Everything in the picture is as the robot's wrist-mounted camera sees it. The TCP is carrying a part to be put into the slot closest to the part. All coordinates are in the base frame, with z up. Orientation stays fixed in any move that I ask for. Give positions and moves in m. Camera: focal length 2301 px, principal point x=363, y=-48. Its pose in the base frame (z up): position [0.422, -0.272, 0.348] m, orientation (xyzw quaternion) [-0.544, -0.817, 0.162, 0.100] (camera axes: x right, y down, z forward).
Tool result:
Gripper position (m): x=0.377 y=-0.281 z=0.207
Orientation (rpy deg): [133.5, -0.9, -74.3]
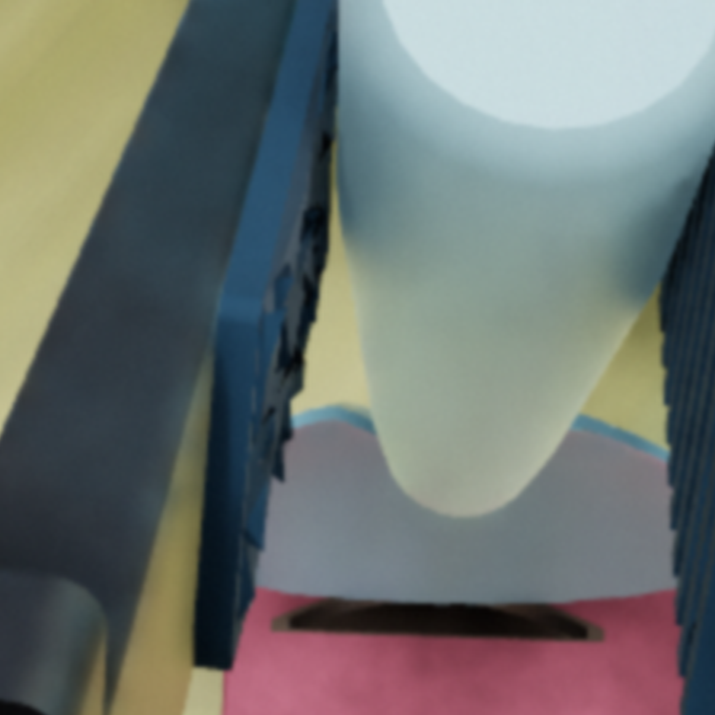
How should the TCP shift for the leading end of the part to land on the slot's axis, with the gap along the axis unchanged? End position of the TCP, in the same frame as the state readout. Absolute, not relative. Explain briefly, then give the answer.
Now at x=0.377 y=-0.281 z=0.207
Move by x=0.000 y=0.002 z=0.000
x: 0.377 + 0.000 = 0.377
y: -0.281 + 0.002 = -0.279
z: 0.207 + 0.000 = 0.207
So: x=0.377 y=-0.279 z=0.207
